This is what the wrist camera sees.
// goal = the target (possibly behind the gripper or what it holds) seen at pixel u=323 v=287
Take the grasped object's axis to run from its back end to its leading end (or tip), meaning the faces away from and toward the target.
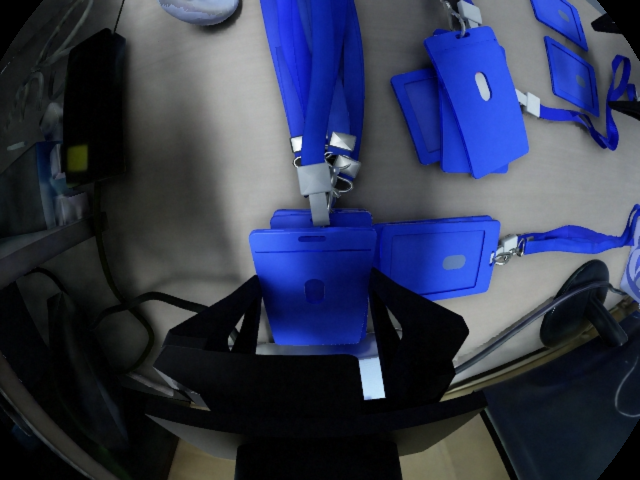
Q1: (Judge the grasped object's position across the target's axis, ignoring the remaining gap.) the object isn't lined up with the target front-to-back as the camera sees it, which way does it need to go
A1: back, away from the camera
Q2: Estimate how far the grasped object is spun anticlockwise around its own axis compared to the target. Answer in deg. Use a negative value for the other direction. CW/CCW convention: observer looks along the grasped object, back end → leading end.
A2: -1
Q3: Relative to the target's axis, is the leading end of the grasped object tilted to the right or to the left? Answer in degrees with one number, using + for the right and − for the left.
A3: 1
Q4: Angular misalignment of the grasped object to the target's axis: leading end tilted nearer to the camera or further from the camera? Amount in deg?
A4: 17° nearer
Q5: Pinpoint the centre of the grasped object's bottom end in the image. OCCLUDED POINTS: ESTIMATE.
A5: (315, 297)
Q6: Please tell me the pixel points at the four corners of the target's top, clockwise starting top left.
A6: (268, 215), (372, 211), (366, 340), (284, 344)
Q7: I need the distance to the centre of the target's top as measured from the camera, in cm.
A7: 18.7 cm
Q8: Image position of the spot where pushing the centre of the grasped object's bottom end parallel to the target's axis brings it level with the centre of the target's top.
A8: (314, 283)
